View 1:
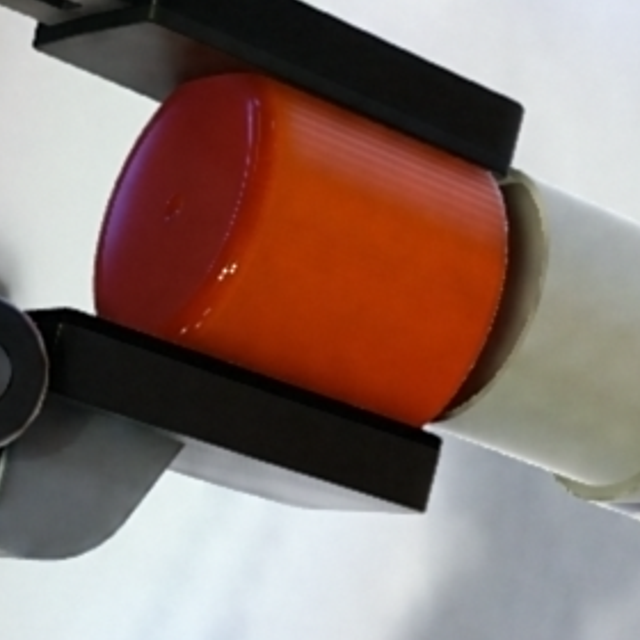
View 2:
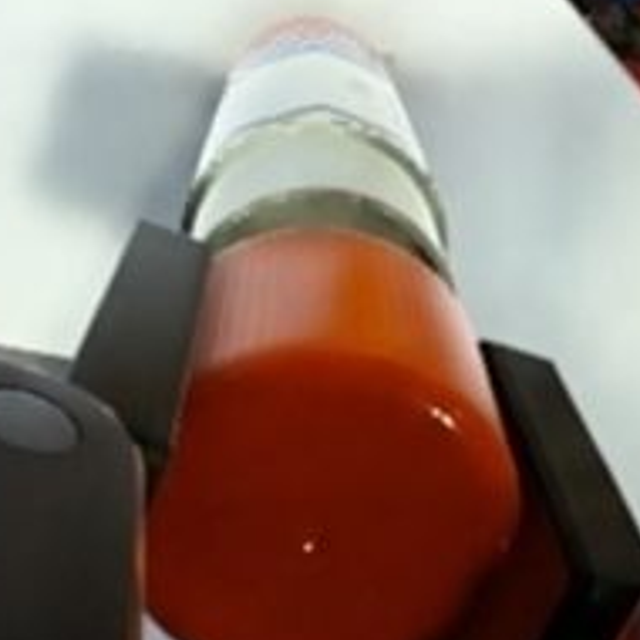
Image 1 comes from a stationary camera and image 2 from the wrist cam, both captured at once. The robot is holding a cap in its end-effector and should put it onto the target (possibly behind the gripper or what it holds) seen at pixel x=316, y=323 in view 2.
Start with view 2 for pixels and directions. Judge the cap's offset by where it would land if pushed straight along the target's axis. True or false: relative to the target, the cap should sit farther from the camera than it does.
False
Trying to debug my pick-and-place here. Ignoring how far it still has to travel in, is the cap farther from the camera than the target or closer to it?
Farther
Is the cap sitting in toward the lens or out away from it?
out
